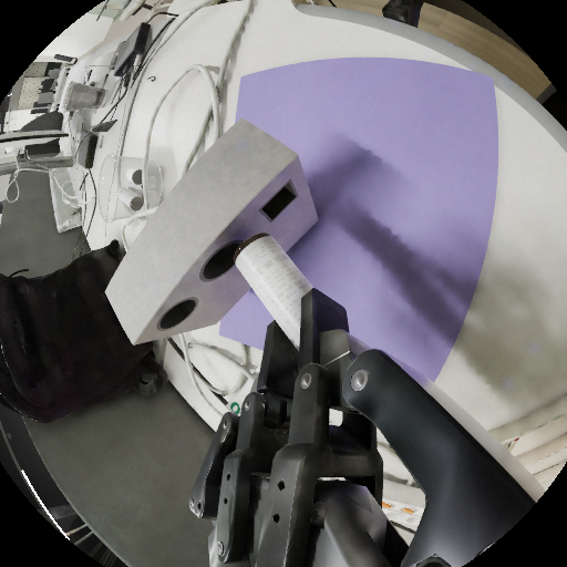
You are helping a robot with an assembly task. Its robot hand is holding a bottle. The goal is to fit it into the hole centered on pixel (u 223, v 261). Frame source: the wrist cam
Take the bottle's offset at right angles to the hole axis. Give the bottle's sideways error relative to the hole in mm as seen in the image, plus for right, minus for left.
+17 mm

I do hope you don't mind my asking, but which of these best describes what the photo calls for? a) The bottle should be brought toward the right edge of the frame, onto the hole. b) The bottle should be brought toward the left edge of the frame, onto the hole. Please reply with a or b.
b

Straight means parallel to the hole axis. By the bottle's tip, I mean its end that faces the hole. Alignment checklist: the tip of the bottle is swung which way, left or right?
right

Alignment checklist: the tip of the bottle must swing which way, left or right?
left

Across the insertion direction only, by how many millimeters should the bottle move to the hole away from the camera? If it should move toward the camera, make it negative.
+9 mm

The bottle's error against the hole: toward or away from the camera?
Toward

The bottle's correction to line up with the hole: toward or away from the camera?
Away
